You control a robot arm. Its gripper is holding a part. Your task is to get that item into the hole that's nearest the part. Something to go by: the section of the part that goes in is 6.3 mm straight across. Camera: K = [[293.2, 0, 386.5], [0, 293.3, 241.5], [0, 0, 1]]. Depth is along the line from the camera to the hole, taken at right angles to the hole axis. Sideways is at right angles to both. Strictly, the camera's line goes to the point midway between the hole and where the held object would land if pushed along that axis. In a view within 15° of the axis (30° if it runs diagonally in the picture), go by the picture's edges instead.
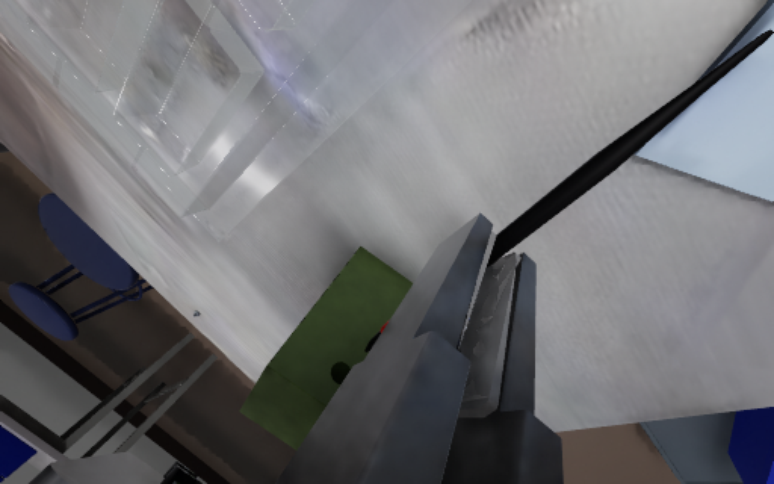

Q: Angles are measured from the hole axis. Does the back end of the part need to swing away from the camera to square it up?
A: No

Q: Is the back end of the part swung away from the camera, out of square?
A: Yes

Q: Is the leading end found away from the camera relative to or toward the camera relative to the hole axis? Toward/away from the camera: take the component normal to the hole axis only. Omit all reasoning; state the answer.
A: Away

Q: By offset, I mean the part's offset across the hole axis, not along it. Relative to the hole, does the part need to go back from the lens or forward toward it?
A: Forward toward the lens, 4.7 mm.

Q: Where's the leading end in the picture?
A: (366, 350)

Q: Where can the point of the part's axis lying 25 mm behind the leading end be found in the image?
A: (412, 314)

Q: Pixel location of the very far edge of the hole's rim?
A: (348, 365)

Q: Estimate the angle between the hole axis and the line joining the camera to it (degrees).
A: 31.1°

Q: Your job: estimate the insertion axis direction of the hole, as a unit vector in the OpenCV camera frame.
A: [-0.48, 0.66, 0.58]

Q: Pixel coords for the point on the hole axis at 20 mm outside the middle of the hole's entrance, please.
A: (365, 348)

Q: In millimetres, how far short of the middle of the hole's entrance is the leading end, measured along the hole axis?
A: 13.1 mm

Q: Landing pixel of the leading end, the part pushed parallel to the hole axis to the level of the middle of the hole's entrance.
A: (350, 366)
